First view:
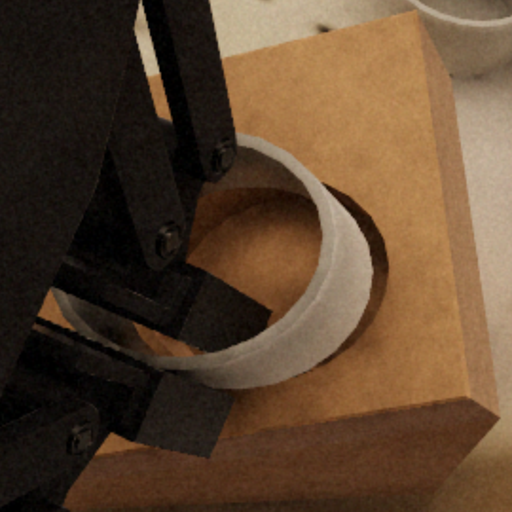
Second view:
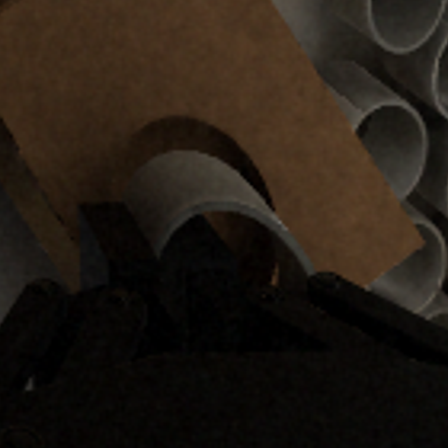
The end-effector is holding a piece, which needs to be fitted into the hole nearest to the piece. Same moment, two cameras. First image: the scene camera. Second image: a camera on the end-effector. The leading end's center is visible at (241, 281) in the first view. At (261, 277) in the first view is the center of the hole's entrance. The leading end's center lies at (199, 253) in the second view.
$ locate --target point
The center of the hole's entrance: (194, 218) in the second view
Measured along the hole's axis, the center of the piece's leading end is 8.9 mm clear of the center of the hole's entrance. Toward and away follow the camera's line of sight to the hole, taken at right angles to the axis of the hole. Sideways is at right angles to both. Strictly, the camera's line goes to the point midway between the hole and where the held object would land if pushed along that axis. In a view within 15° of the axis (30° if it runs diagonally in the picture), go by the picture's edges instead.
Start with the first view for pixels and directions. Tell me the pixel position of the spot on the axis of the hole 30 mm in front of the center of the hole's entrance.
(164, 217)
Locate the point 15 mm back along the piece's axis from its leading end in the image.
(195, 253)
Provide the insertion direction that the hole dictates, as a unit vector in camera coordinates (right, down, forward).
[0.27, 0.16, 0.95]
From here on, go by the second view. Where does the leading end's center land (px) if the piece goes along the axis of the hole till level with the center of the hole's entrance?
(183, 228)
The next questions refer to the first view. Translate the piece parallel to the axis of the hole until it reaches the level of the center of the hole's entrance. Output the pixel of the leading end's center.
(265, 295)
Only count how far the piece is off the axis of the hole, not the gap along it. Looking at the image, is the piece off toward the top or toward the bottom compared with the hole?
It's off toward the bottom of the image.
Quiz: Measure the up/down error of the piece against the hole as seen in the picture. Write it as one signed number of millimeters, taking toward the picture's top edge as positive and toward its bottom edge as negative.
-2 mm
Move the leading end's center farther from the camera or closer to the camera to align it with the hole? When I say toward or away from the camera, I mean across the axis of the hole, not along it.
Farther
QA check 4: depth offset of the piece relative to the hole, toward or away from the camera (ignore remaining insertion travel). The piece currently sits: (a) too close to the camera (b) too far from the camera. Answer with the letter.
a
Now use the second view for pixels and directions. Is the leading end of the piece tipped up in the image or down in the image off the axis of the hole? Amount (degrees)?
Up, 2°
